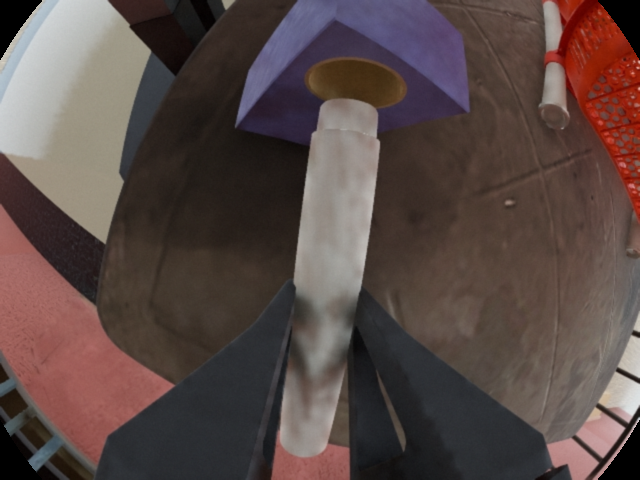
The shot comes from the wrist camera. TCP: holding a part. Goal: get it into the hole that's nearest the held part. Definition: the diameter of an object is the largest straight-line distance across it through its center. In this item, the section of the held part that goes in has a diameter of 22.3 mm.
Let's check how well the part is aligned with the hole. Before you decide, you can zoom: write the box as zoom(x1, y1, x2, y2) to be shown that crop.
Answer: zoom(190, 70, 520, 400)
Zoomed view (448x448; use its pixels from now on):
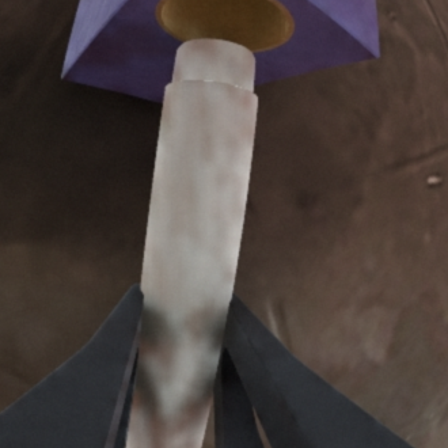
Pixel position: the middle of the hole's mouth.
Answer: (224, 23)
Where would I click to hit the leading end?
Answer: (216, 52)
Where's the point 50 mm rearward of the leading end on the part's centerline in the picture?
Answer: (191, 255)
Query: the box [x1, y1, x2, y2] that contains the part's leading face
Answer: [177, 37, 255, 65]
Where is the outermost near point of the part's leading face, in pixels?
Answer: (217, 38)
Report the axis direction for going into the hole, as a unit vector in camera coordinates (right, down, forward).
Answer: [0.13, -0.99, -0.08]
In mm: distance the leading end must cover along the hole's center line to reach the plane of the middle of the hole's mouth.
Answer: 4 mm
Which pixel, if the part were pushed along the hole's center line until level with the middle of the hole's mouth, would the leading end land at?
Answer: (217, 40)
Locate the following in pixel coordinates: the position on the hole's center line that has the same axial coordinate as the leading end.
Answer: (223, 36)
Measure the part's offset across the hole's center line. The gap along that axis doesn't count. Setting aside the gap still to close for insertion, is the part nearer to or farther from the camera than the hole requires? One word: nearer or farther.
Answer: farther
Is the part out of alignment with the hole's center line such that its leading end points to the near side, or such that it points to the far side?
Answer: near side
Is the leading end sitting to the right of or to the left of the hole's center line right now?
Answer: left
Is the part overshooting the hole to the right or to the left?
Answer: left
